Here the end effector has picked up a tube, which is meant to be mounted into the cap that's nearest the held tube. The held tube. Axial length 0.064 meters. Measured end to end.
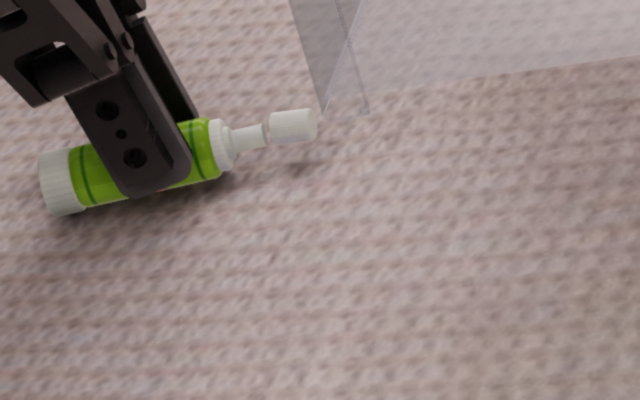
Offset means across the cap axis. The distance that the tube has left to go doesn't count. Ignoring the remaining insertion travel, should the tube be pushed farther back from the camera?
Yes.
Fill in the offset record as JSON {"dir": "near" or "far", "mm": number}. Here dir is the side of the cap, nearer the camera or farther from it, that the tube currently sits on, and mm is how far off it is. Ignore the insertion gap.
{"dir": "near", "mm": 2.2}
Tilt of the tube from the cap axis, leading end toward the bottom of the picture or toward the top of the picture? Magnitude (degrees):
up, 6 degrees
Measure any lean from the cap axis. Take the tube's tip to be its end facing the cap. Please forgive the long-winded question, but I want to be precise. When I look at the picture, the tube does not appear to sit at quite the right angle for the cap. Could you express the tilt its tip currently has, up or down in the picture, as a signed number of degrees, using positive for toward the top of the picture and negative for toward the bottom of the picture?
+6°
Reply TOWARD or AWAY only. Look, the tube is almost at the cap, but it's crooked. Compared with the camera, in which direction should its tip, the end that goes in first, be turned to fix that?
TOWARD
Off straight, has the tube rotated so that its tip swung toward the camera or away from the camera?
Away from the camera
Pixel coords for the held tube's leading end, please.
[264, 134]
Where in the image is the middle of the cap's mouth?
[274, 128]
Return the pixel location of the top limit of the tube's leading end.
[262, 123]
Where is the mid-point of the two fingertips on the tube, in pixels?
[153, 141]
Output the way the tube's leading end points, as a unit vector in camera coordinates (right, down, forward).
[0.96, -0.22, -0.15]
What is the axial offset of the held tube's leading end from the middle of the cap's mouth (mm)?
2.4 mm
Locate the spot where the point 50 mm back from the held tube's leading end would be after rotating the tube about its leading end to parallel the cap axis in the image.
[100, 155]
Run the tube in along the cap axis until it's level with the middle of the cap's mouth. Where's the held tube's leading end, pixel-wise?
[272, 133]
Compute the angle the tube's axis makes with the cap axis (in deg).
11 degrees
